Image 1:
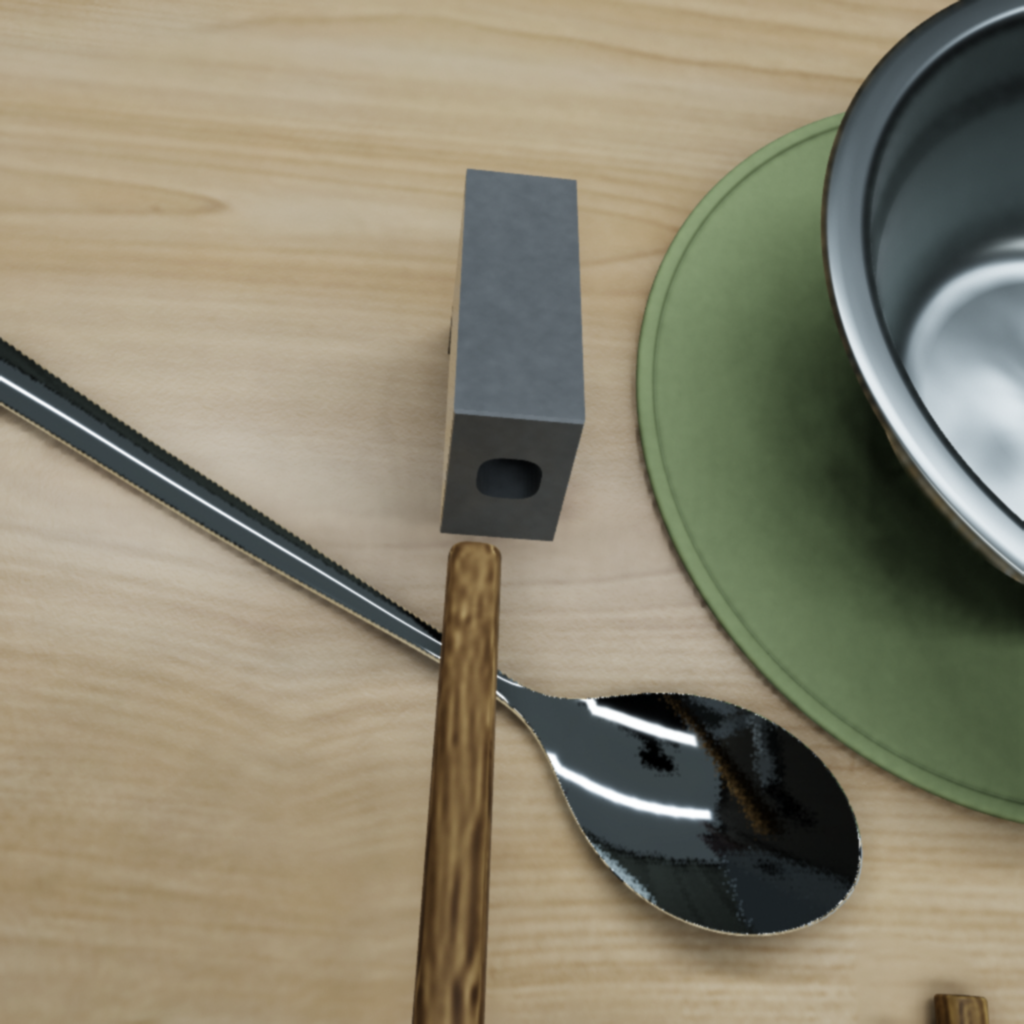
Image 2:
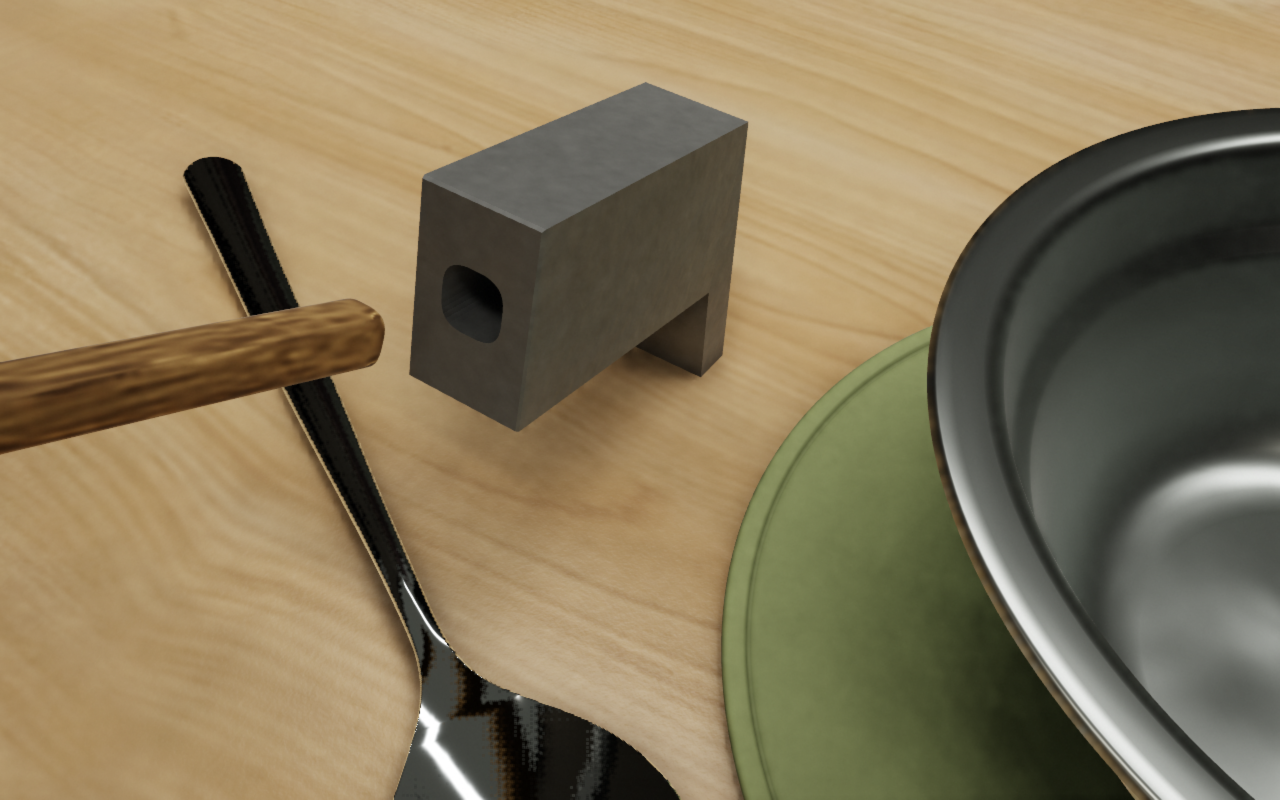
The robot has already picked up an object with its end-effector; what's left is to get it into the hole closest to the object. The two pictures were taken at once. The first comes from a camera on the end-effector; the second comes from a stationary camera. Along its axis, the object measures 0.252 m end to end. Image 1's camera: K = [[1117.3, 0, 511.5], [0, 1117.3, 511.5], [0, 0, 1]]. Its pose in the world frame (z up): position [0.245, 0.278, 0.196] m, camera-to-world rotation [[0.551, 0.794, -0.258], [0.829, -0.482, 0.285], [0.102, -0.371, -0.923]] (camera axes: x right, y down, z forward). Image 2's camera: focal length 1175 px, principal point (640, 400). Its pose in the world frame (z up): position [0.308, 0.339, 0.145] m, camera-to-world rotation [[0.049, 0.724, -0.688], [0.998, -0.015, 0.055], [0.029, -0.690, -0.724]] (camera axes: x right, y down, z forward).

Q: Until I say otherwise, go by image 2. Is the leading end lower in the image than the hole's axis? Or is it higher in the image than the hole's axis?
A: higher
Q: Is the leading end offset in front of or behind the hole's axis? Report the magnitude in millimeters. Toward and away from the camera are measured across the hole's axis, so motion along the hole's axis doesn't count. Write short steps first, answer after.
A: Image 2: leading end at (362, 331), hole at (471, 304)
Image 1: leading end at (474, 558), hole at (508, 479)
Let g be the gap along the axis, d the offset away from image 2's camera, and s the offset downward in image 2
s ≈ -3.4 mm
In image 2 it looks 12.5 mm out along the axis: 0.72 g + 0.7 d + 0.01 s = 12.5
In image 1 it looks -4.6 mm across the axis (right is positive): -0.78 d + 0.63 s = -4.6
Solving: g = 14.3 mm, d = 3.2 mm
Answer: behind, 3.2 mm
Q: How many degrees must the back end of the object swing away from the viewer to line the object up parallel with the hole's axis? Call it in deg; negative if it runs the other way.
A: 9
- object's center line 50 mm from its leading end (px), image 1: (455, 886)
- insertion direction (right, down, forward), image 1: [0.01, -0.81, 0.58]
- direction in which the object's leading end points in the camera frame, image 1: [0.01, -0.65, 0.76]
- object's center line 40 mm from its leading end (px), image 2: (44, 401)
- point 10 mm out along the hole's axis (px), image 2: (418, 334)
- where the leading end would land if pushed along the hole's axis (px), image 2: (442, 288)
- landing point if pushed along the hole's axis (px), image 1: (477, 475)
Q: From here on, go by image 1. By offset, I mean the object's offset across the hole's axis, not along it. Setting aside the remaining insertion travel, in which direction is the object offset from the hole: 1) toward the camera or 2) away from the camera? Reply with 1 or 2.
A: 1
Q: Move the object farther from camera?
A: Yes
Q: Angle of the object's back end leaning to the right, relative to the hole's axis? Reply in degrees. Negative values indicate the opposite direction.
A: -1
